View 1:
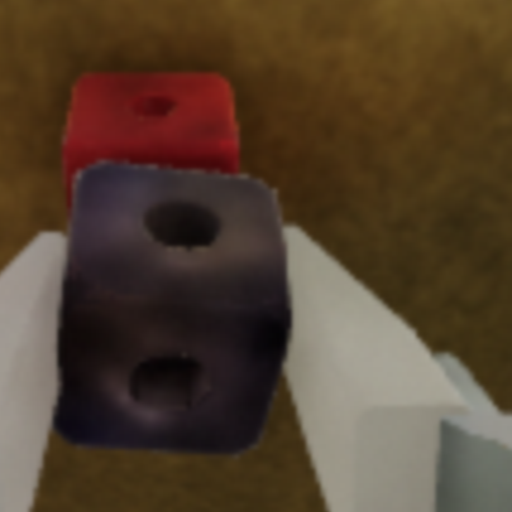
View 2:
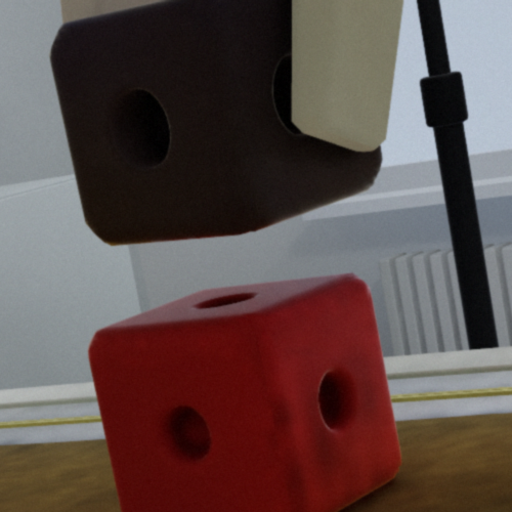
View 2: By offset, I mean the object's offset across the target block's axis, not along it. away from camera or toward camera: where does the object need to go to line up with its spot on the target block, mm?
toward camera, 1.7 mm
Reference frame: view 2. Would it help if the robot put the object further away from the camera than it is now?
No
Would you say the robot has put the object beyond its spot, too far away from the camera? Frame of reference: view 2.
Yes
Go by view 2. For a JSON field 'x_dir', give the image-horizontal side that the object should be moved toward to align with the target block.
left
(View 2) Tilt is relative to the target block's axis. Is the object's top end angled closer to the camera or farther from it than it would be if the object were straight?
It's angled closer to the camera.
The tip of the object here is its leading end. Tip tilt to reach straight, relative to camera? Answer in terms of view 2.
1.9° toward the camera.
